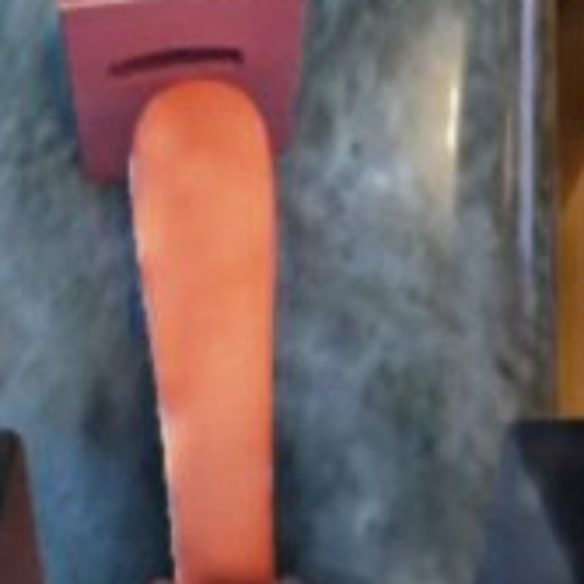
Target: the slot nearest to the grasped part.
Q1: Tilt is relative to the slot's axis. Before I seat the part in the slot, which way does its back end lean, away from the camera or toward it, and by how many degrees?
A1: Away from the camera, by 5.6 degrees.
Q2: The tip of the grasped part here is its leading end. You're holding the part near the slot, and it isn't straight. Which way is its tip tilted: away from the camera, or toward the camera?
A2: toward
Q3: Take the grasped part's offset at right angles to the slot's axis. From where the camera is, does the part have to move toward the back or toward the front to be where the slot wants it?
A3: front
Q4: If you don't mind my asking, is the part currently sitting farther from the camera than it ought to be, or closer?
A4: farther
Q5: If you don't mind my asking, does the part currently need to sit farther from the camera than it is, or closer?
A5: closer
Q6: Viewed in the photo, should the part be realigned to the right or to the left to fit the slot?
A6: Left
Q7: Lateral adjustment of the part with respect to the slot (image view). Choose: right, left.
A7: Left
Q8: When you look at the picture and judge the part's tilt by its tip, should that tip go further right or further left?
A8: The tip should go further left.
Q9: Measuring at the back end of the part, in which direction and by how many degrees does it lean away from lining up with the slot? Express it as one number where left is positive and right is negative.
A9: +6.0°
